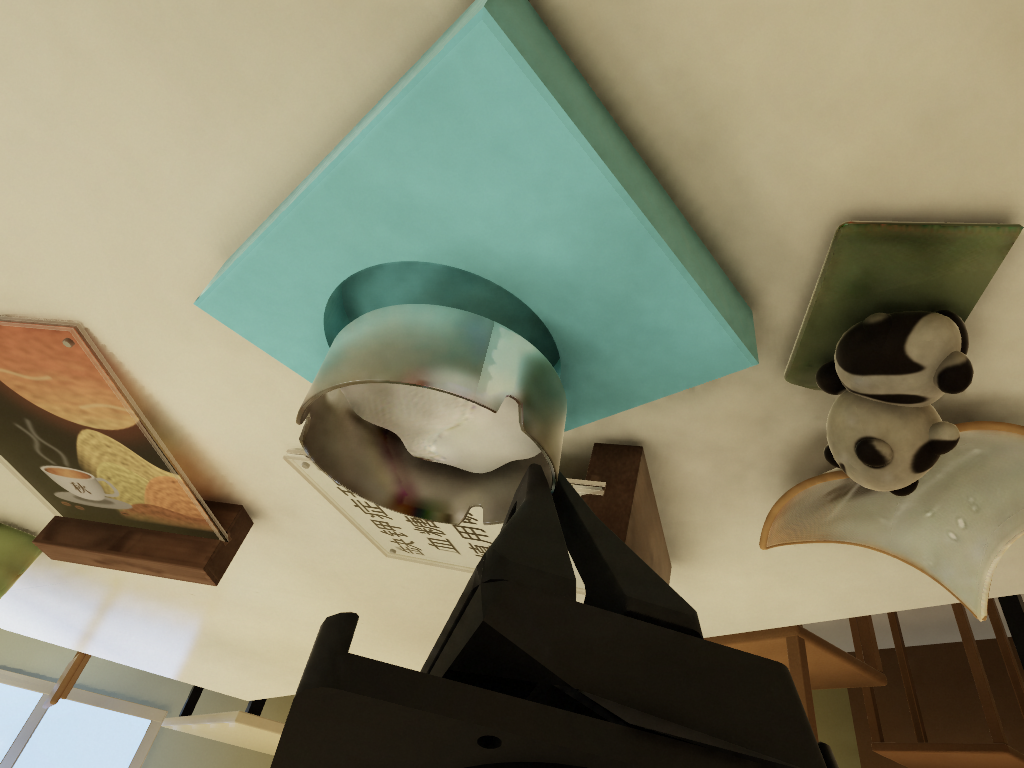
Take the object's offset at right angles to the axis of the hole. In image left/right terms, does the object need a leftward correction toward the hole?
Yes

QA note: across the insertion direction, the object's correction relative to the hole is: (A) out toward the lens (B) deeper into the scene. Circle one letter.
A
